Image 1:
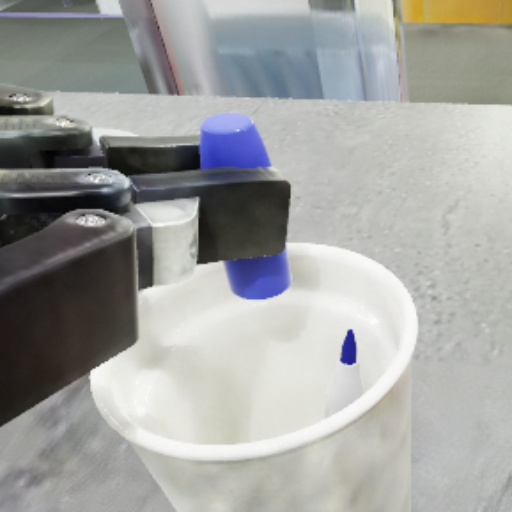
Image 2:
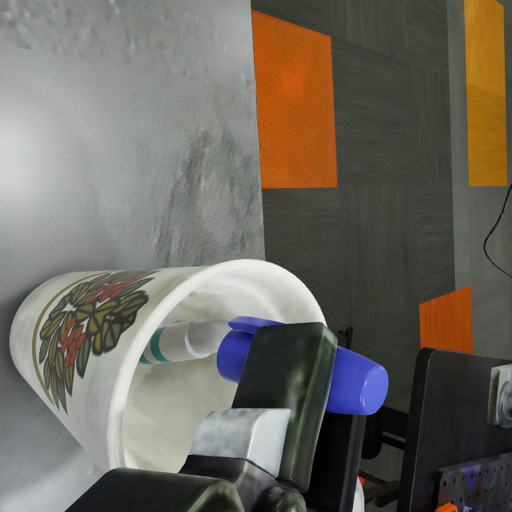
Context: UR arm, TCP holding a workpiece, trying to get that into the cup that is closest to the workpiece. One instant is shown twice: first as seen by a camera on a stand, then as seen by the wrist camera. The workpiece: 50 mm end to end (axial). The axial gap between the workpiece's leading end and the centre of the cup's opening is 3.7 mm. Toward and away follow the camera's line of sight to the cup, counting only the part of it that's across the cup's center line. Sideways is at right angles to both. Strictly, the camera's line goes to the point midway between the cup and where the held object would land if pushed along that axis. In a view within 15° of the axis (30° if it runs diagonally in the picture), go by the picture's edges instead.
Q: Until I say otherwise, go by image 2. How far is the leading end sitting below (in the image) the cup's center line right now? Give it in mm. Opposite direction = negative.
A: -12
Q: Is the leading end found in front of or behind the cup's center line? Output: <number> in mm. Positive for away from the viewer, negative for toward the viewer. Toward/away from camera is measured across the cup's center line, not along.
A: -13
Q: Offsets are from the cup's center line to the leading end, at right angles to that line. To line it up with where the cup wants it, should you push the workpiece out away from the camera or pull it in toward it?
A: Push out
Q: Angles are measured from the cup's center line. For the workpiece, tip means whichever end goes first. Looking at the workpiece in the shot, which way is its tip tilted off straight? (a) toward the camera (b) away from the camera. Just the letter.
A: a
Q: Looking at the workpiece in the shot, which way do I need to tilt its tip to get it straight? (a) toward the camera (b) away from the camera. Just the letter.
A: b
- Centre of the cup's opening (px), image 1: (256, 329)
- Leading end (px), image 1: (261, 282)
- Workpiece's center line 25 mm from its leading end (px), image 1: (245, 210)
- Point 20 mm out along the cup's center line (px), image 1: (239, 271)
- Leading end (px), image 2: (238, 353)
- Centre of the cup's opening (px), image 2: (246, 396)
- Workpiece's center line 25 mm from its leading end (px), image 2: (298, 369)
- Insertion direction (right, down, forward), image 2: [-0.71, -0.01, 0.70]
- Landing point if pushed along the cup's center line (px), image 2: (231, 351)
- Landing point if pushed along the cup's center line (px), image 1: (263, 292)
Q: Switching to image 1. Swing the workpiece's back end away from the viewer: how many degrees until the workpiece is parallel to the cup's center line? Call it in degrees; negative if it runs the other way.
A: 3
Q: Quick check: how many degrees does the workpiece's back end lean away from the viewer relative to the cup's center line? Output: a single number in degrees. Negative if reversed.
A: -3
